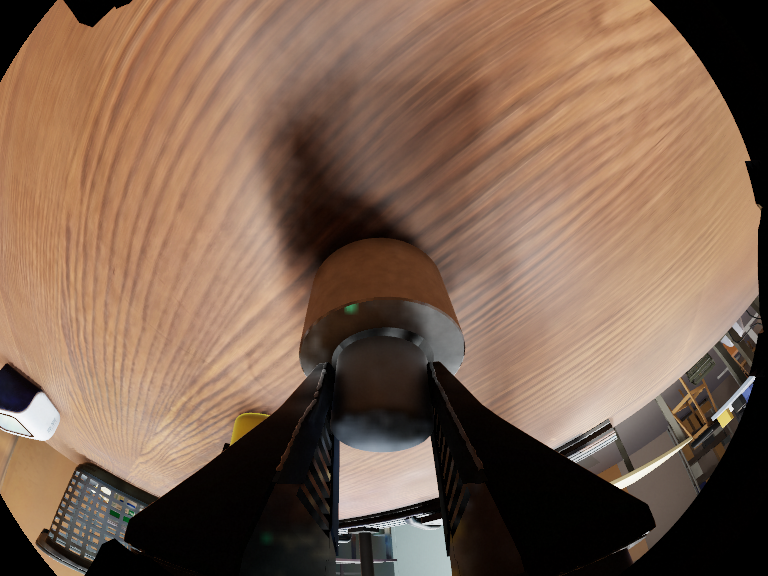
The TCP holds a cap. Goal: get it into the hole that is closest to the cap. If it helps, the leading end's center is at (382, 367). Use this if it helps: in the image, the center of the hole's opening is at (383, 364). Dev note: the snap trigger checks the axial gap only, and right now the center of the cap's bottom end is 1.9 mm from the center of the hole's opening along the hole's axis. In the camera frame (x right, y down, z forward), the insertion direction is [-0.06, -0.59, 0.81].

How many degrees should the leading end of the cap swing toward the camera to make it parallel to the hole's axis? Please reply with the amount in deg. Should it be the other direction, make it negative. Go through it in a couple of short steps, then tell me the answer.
If it were straight, the cap would be seen about 51° from end-on
It's seen about 51° from end-on
Its tail end leans 51 - 51 = 0°
So: 0
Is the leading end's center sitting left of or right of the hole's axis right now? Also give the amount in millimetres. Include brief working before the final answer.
Leading end at (382, 367), hole at (383, 364)
Gap along the axis ≈ 1.9 mm
Pushed straight in, it lands at (381, 363)
Its miss has a component of 1.1 px left
Scale that way ≈ 2.8 px/mm
Offset = 1.1 / 2.8 = 0.4 mm
So: Left, 0.4 mm
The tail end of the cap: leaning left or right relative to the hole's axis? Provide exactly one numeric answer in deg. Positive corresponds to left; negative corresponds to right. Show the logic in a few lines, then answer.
Leading end at (382, 367)
20 mm back along its center line: (382, 416)
If it were straight, that would be at (385, 416)
The difference has a component of 3.6 px left
At about 3.23 px/mm, that's 3.6 / 3.23 = 1.1 mm
Its tail end leans asin(1.1 / 20) = 3° that way, so its leading end points right
So: 3
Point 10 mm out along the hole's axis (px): (384, 386)
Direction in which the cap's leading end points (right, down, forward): [0.00, -0.58, 0.81]
